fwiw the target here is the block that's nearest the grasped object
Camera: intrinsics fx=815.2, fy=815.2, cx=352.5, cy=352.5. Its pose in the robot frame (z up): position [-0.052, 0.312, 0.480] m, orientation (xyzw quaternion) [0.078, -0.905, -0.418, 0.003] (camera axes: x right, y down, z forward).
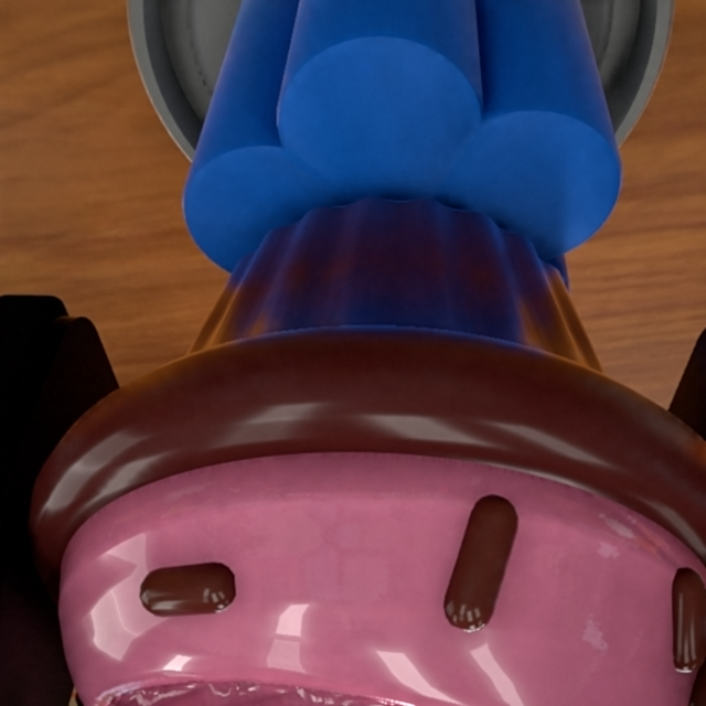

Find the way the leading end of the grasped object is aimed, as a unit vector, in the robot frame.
[-0.01, 0.00, -1.00]
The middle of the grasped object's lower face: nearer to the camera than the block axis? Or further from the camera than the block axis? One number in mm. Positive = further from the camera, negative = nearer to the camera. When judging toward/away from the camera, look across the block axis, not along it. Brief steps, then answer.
Leading end at (394, 327), block at (399, 241)
Gap along the axis ≈ 1.9 mm
Pushed straight on, it lands at (395, 313)
Its miss has a component of 72.3 px further from the camera
Scale that way ≈ 7.71 px/mm
Offset = 72.3 / 7.71 = 9.4 mm
=> 9.4
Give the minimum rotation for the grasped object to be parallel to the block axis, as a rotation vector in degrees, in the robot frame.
[0, 0, 0]
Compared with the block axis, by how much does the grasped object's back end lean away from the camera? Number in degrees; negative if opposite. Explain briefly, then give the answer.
Leading end at (394, 327)
30 mm back along its center line: (381, 633)
If it were straight, that would be at (384, 633)
The difference has a component of 0.3 px further from the camera
At about 5.4 px/mm, that's 0.3 / 5.4 = 0.1 mm
Its back end leans asin(0.1 / 30) = 0° that way
=> 0
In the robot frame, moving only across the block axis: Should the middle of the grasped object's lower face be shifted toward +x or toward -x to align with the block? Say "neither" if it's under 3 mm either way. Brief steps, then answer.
Move to the right ≈ 0.1 mm, along [-0.99, -0.16, 0.00]
Move further from the camera ≈ -9.4 mm, along [-0.16, 0.99, 0.00]
x: 0.1 × -0.99 + -9.4 × -0.16 = 1.4 mm
=> neither
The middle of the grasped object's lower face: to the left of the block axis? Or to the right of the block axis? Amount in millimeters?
0.1 mm left
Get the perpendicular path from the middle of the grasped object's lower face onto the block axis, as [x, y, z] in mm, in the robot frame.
[1.4, -9.3, 0.0]
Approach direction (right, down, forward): [0.06, -0.76, 0.65]
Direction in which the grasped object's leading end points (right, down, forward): [0.07, -0.76, 0.65]
